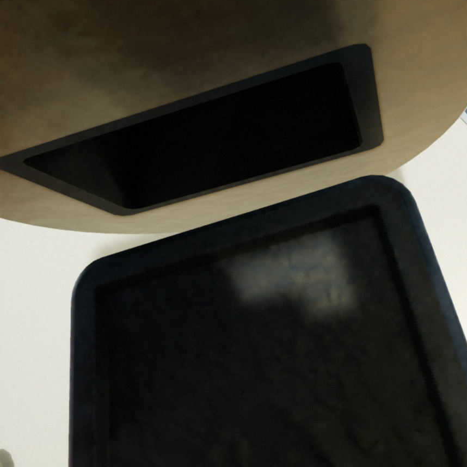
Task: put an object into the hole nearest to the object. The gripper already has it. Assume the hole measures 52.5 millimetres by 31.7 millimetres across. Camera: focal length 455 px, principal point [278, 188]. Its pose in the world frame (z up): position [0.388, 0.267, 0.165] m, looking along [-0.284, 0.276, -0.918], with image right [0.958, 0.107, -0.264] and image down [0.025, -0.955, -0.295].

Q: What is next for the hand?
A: Swing the object's tail end 6° further from the camera, pivoting on its leading end. Move the object 6 mm to the left. Then push it straight in.

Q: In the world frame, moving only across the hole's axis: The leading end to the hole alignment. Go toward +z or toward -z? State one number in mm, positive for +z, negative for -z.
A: 2

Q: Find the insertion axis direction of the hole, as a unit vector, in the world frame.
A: [-0.29, 0.96, 0.00]

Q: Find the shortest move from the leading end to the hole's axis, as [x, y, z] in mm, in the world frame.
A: [-5.2, -1.6, 1.6]

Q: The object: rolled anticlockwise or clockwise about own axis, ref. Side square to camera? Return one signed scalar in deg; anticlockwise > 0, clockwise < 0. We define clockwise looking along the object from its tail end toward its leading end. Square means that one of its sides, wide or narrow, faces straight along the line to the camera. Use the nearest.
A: 16
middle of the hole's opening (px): [210, 152]
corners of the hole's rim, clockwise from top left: [17, 161], [341, 57], [364, 146], [131, 211]
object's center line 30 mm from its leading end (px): [296, 446]
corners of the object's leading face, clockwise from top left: [78, 259], [387, 160], [400, 228], [175, 294]
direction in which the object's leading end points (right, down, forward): [-0.19, -0.87, 0.45]
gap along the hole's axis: 18 mm
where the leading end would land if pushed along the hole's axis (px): [242, 148]
